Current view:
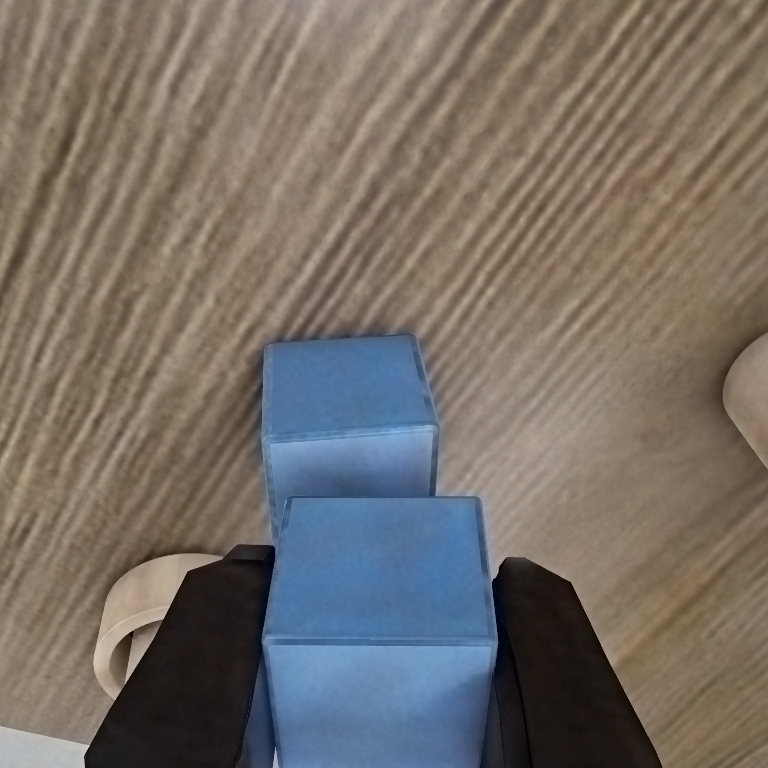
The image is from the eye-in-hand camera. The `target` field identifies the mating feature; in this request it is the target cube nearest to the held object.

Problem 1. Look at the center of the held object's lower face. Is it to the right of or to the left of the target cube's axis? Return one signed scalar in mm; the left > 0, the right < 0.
-3.7

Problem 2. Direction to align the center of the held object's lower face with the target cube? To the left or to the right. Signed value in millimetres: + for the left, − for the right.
+3.7

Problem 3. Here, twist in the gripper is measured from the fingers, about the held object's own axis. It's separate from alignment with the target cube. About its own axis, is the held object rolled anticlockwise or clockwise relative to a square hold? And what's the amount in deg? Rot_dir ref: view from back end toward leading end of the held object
Anticlockwise, 1°

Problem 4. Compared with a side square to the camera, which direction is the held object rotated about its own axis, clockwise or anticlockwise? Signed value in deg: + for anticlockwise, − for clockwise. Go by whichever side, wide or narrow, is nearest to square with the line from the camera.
+1

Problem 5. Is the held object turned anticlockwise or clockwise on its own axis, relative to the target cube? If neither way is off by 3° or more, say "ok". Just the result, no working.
ok

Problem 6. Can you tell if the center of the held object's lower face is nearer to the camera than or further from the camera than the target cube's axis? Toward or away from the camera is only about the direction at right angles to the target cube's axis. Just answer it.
Further

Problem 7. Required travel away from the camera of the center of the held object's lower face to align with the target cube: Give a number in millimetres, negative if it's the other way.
-2.1

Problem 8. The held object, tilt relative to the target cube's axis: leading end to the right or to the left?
Right

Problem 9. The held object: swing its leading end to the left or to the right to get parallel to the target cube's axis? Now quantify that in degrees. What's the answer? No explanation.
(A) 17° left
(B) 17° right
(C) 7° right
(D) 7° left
D

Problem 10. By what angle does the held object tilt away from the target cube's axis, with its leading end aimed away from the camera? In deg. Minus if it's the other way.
+1

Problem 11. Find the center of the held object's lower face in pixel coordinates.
x=383, y=563

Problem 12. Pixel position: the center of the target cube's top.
x=353, y=501

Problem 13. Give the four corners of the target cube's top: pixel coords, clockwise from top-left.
x=259, y=436, x=441, y=425, x=435, y=558, x=274, y=570

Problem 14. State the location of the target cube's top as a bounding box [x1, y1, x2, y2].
[259, 425, 441, 570]

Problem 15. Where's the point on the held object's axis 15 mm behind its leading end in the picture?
x=381, y=640

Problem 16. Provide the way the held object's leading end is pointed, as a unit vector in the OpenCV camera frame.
[0.02, -0.57, 0.82]

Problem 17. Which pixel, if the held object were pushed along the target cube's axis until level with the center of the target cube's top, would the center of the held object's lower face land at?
x=376, y=508

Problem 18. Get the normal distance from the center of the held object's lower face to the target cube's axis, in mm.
4.3 mm
